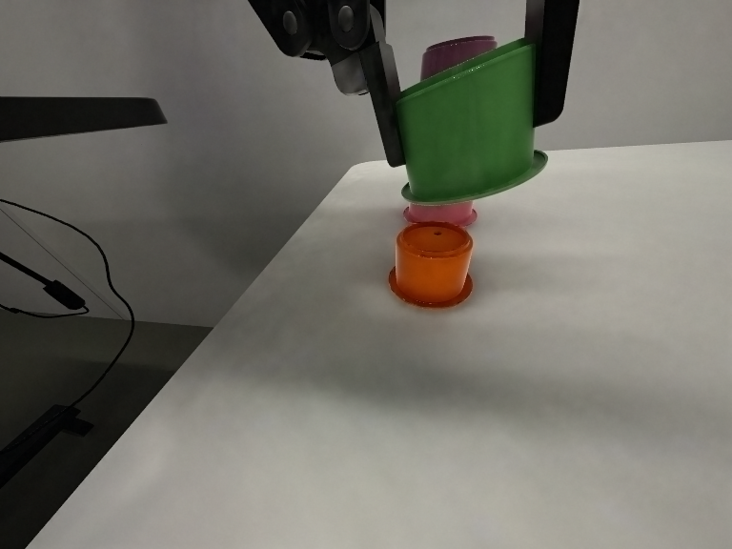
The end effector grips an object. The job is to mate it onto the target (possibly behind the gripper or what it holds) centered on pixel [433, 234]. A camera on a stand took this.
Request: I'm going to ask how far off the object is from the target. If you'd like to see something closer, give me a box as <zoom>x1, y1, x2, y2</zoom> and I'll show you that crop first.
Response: <zoom>350, 0, 660, 310</zoom>
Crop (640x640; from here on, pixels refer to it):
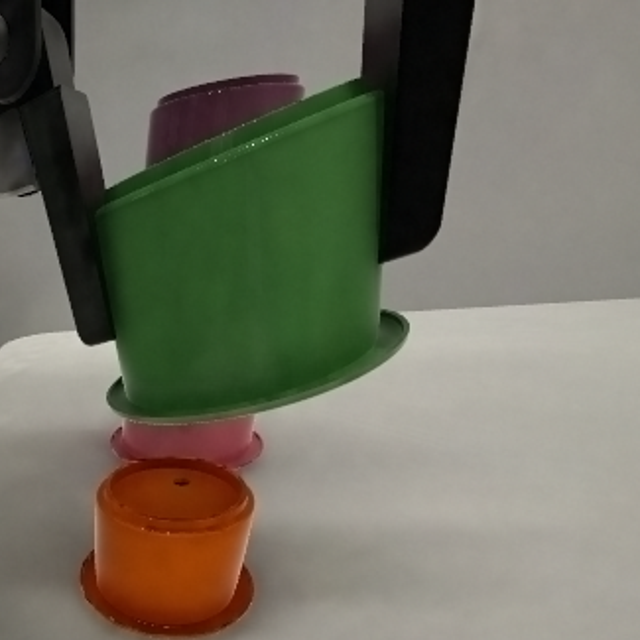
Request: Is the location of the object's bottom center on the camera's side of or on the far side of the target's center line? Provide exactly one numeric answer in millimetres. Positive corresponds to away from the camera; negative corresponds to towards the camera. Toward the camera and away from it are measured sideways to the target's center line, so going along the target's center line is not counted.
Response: -6.5
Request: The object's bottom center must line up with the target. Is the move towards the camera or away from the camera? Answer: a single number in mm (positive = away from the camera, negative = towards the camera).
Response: +6.5
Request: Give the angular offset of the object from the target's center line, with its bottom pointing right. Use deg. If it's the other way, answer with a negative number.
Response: +14
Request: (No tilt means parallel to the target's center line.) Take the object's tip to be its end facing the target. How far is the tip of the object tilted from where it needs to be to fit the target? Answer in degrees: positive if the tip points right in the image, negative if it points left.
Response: +14°
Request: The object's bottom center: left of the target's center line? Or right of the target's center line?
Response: right
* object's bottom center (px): [238, 368]
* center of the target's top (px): [173, 484]
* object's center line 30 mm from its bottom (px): [224, 193]
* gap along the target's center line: 31.2 mm
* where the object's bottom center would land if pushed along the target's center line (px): [214, 500]
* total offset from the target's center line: 12.4 mm
